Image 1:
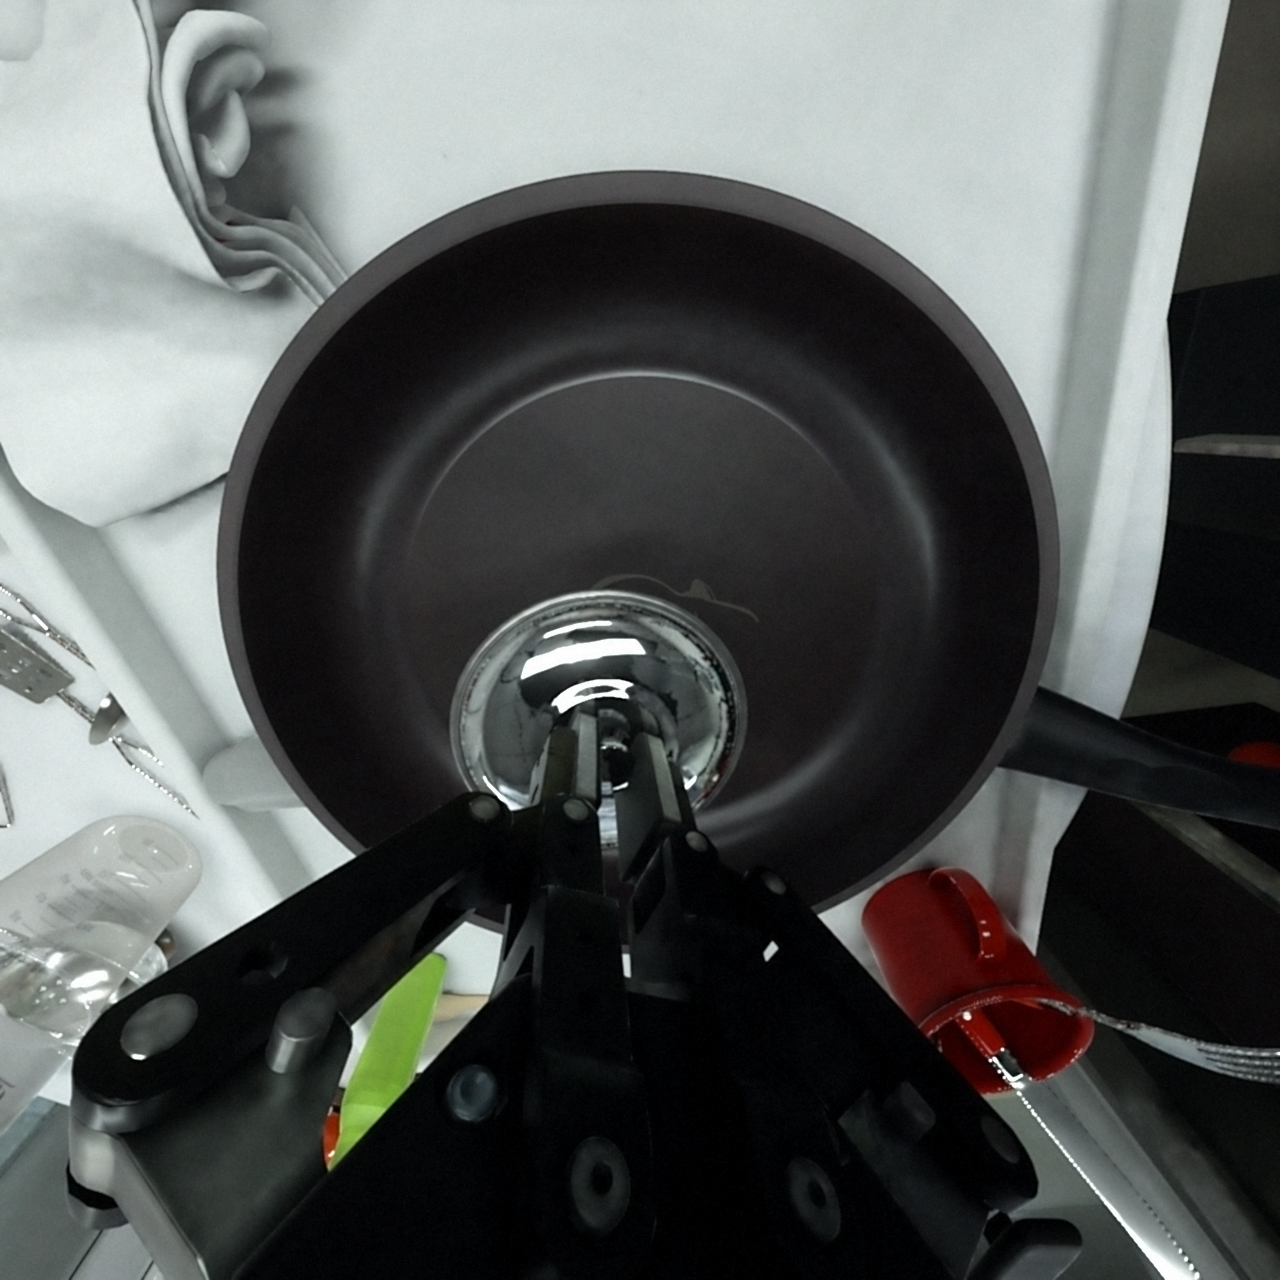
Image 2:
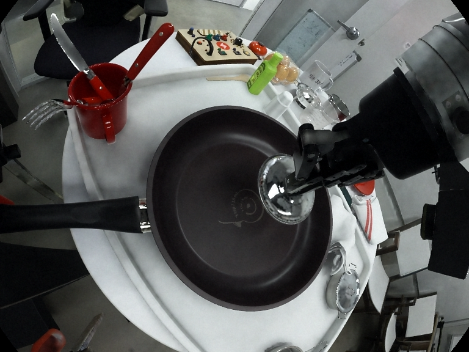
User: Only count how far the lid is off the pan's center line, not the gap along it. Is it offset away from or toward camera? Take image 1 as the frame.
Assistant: Toward
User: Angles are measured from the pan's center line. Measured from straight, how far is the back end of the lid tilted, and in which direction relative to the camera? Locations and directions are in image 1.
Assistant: 4°, toward the camera
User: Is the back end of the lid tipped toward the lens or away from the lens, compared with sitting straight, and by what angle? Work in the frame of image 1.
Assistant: Toward the lens, 4°
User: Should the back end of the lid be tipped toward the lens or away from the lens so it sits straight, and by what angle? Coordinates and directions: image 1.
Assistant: Away from the lens, 4°
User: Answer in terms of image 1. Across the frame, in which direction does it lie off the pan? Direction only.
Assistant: left
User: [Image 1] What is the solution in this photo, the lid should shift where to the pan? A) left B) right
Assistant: B
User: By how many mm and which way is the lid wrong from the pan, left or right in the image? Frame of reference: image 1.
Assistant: 14.1 mm left
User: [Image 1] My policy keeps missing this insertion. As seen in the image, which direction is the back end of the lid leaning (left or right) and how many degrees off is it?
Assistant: Right, 6 degrees
